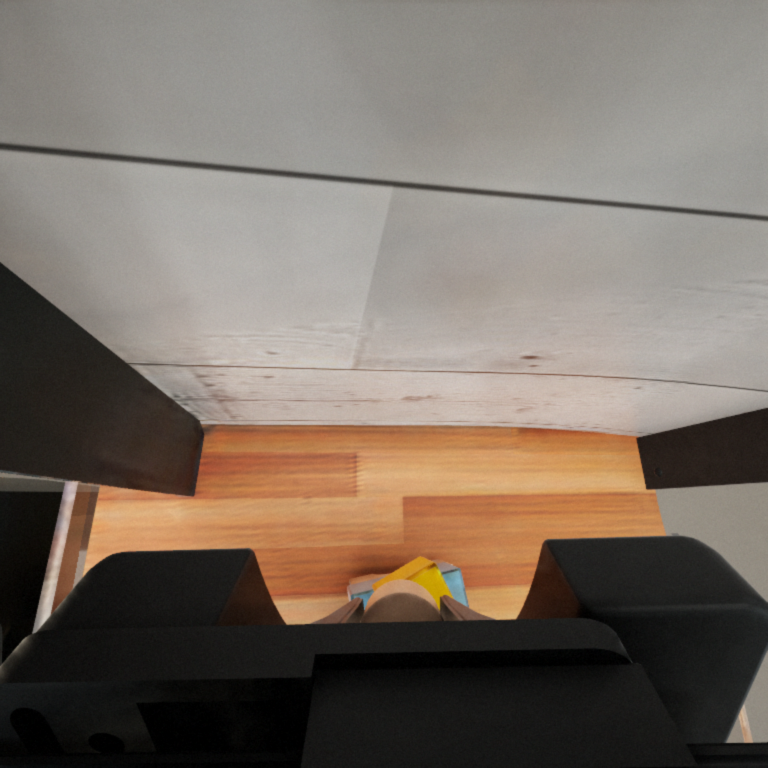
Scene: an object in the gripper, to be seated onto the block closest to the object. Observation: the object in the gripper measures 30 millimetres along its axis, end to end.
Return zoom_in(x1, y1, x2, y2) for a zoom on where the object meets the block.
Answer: zoom_in(300, 500, 560, 760)
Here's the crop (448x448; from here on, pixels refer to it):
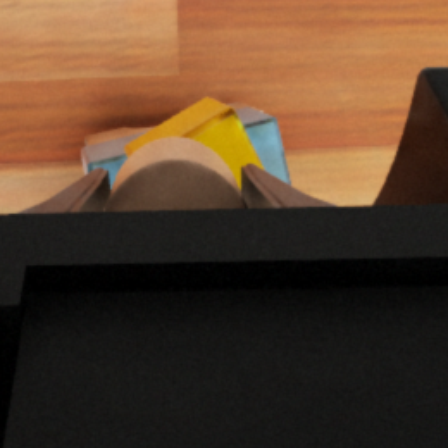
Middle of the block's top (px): (212, 189)
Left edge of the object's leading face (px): (109, 208)
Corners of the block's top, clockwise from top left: (136, 165), (233, 105), (287, 212), (188, 278)
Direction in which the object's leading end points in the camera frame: [0.04, 0.31, 0.95]
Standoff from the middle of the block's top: 29 mm
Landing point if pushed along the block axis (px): (153, 180)
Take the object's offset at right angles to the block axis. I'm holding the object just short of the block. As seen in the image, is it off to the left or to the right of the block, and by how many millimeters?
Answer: To the left, 15 mm
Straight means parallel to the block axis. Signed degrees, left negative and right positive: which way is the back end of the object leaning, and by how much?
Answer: -11°
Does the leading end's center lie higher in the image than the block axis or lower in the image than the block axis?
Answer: Higher
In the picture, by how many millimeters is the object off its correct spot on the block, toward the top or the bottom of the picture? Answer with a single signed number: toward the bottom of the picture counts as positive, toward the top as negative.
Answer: -2 mm
